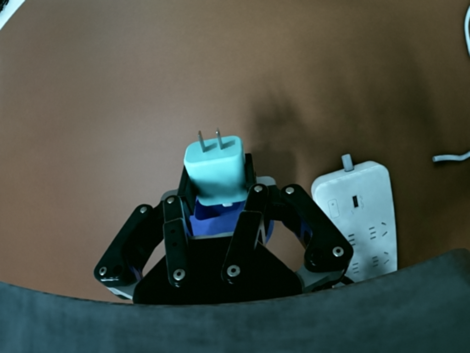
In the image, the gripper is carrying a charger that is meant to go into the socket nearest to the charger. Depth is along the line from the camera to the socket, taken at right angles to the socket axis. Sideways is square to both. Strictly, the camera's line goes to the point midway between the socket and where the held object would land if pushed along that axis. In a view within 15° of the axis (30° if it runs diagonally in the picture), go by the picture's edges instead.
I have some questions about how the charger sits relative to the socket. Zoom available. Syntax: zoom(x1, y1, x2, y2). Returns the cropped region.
zoom(140, 90, 300, 250)
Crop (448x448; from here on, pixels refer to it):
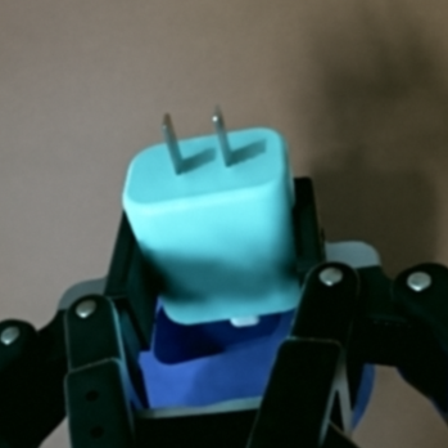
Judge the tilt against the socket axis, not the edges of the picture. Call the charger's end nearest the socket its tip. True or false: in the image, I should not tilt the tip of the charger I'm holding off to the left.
True
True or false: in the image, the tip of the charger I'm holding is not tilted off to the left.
False
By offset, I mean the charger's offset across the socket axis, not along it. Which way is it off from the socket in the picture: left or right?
Right
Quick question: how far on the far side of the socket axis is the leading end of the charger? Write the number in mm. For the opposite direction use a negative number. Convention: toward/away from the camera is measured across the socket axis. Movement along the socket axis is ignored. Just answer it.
-11
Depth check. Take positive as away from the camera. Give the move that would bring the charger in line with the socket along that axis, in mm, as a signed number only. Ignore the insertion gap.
+11
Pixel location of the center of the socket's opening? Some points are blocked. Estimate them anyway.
(215,316)
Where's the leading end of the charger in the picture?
(247,320)
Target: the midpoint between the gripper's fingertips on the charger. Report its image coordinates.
(223,215)
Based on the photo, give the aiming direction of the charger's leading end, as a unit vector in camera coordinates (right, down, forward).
[0.16, 0.74, 0.66]
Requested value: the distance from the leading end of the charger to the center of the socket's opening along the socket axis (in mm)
1 mm
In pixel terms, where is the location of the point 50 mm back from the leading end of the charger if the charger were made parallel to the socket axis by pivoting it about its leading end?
(178,205)
